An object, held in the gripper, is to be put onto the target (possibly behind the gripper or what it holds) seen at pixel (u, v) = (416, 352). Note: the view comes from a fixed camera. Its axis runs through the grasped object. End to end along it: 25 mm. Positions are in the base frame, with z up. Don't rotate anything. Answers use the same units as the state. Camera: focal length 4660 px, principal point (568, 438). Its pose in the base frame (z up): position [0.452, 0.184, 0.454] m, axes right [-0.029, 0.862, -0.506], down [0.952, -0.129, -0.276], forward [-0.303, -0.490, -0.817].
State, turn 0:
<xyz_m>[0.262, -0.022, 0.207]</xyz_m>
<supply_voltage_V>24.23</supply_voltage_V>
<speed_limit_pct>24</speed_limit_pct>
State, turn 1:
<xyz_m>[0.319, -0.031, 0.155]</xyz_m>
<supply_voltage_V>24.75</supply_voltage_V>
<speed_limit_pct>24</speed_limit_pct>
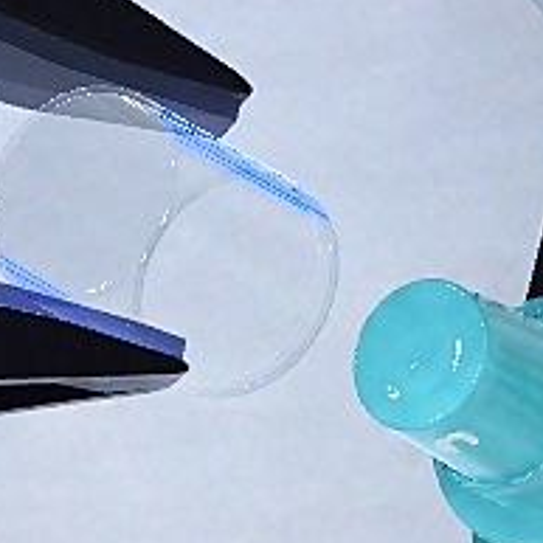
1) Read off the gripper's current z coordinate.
0.155

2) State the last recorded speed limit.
24%
